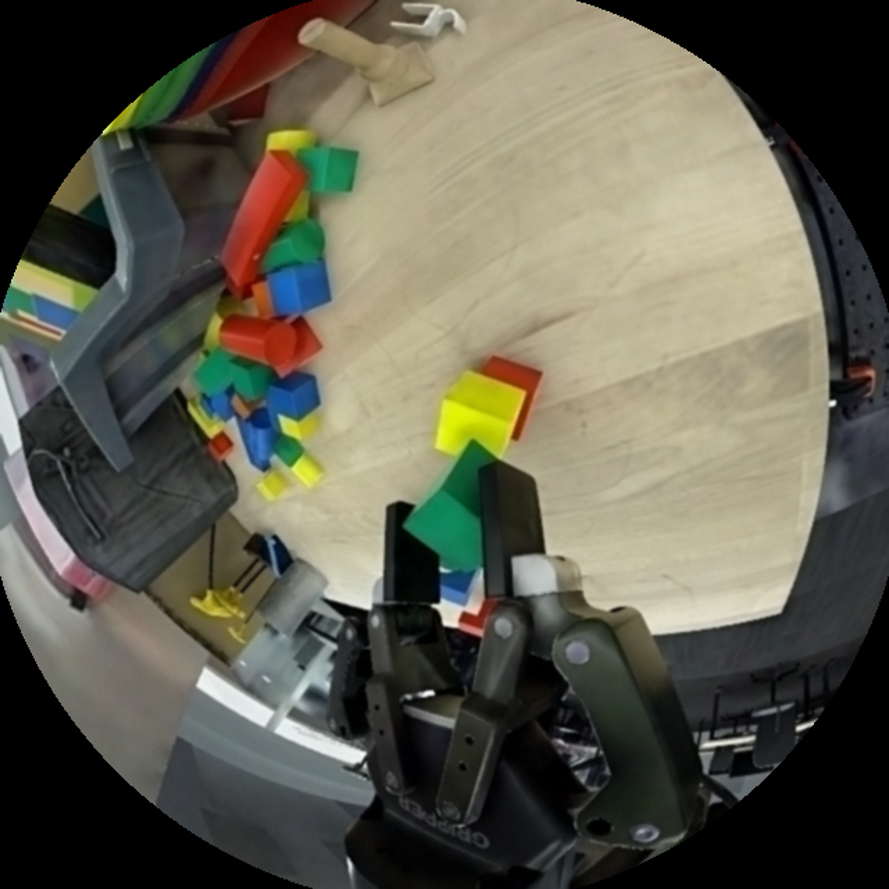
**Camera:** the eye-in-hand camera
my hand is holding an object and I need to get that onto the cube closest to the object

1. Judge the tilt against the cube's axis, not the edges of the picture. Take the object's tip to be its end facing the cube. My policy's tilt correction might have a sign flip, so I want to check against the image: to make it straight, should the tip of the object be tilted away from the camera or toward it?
The tip should be tilted toward the camera.
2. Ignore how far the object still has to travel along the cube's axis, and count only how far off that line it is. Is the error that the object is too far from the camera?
Yes
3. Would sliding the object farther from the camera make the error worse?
Yes
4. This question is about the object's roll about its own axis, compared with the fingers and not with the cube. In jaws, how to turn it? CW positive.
+17°
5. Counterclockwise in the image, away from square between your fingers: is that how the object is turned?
Yes
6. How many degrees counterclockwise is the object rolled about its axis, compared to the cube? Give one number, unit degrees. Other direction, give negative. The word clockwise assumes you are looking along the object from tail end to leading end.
-22
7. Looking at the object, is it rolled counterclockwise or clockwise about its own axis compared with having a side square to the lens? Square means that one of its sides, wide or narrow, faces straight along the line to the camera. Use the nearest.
clockwise
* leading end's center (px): (481, 482)
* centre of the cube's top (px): (469, 437)
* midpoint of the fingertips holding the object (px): (455, 489)
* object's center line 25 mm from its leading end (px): (458, 528)
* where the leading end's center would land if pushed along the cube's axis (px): (495, 454)
